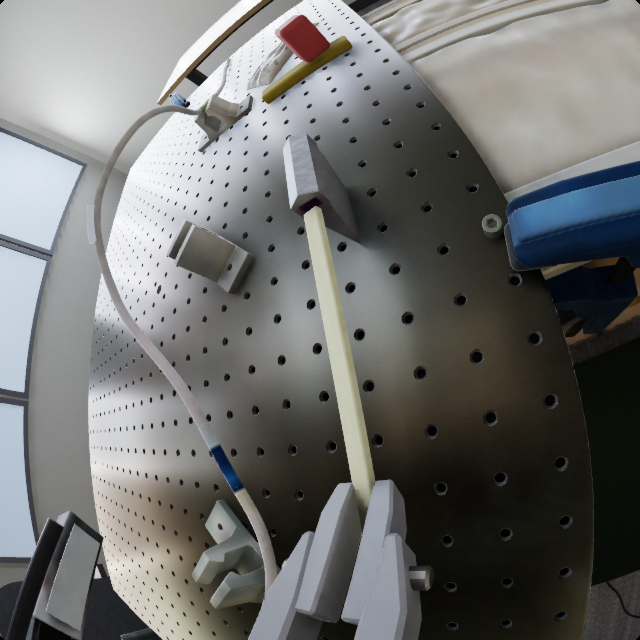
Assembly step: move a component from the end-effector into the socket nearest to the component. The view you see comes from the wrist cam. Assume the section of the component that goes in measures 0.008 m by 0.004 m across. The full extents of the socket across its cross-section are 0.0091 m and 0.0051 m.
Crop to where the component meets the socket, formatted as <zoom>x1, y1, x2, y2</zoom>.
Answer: <zoom>270, 170, 370, 270</zoom>
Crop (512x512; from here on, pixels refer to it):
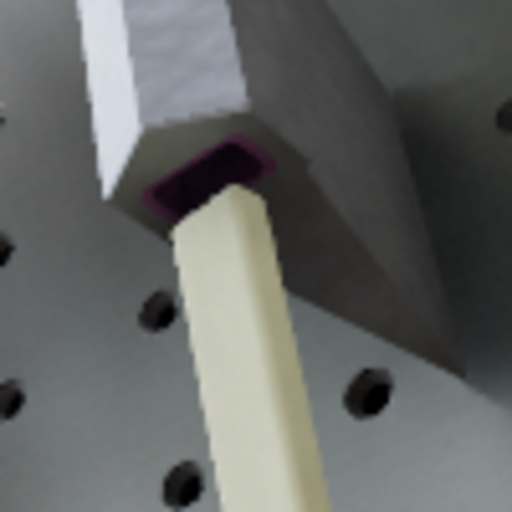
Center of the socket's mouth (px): [208, 180]
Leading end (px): [216, 210]
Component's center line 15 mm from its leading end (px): [247, 362]
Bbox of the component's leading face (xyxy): [170, 180, 262, 239]
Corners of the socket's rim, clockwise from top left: [146, 193], [233, 139], [270, 168], [184, 220]
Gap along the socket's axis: 2.9 mm
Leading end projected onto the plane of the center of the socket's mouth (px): [211, 185]
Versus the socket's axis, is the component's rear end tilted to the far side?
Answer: Yes
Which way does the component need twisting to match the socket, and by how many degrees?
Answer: Clockwise, 9°
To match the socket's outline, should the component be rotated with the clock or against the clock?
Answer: with
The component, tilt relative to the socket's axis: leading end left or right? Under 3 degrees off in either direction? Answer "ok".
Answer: ok
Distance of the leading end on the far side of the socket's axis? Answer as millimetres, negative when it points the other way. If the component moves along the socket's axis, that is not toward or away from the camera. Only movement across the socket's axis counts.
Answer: 0.6
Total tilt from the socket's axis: 5 degrees
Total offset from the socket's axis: 0.6 mm
